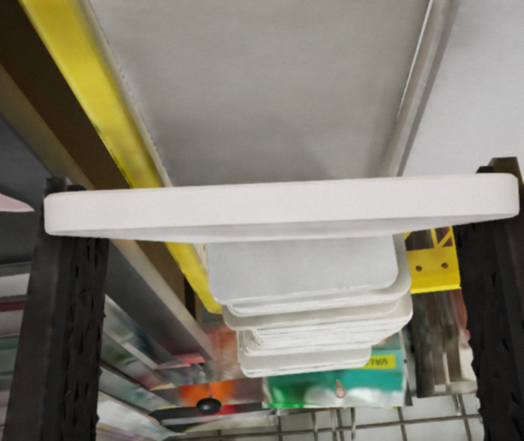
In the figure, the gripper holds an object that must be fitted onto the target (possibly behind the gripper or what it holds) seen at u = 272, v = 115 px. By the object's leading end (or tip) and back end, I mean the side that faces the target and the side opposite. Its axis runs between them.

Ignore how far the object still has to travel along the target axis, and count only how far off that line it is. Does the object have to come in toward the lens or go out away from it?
in
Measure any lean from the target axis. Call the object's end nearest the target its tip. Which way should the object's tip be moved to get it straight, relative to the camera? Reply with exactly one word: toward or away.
away
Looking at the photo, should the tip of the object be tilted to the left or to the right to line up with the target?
To the left.
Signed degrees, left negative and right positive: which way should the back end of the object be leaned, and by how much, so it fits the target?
+4°
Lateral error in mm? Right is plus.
-1.3 mm
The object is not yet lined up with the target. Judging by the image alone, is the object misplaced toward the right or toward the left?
Toward the left
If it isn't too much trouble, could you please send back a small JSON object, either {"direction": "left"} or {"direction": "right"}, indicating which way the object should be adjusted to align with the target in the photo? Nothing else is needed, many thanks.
{"direction": "right"}
